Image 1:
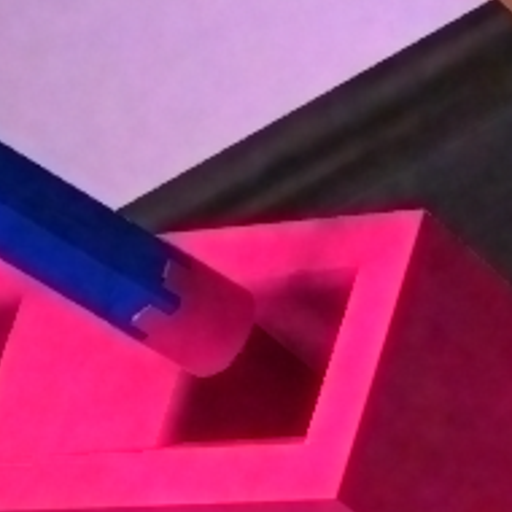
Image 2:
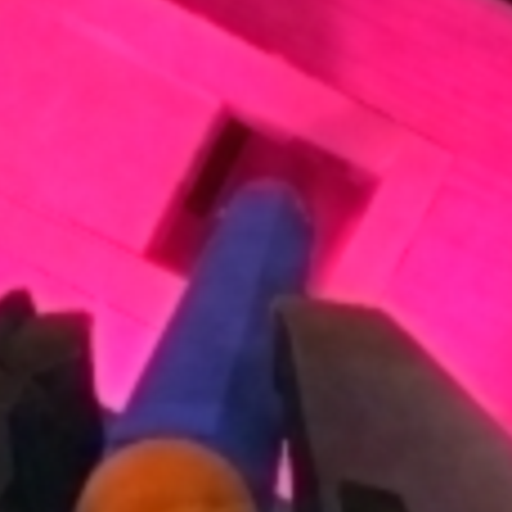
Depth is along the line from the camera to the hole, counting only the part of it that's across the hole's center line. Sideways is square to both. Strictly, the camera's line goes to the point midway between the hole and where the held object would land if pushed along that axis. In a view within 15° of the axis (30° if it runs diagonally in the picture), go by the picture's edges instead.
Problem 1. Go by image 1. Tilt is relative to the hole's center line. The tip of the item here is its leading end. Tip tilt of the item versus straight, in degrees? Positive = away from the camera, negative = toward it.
-7°
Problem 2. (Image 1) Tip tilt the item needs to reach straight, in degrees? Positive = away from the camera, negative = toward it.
+7°
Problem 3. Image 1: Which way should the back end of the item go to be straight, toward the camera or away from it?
Toward the camera, by 7°.
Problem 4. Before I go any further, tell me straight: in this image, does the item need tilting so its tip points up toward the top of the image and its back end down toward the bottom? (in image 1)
No
